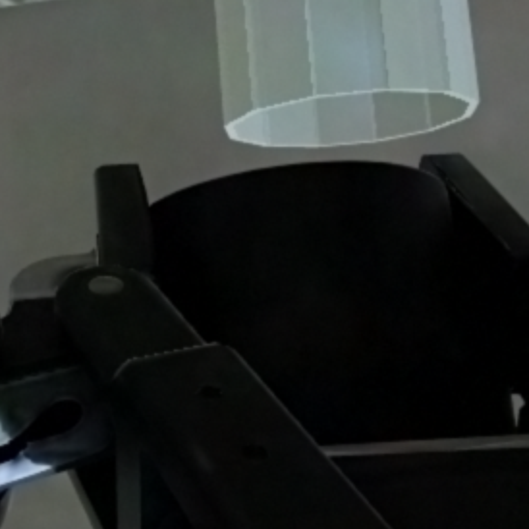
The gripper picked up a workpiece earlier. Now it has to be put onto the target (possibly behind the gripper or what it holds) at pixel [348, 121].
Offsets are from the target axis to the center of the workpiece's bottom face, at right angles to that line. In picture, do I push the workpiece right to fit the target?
Yes

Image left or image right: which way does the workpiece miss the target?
Image left

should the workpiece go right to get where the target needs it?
yes

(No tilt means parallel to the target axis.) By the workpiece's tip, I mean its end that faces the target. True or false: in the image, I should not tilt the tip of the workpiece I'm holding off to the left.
True

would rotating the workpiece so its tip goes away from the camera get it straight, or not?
no

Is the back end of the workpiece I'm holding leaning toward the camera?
Yes.

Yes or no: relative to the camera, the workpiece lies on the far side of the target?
No

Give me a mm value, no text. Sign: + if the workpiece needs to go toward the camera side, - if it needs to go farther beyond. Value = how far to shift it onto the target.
-14

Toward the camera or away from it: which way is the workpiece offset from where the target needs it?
Toward
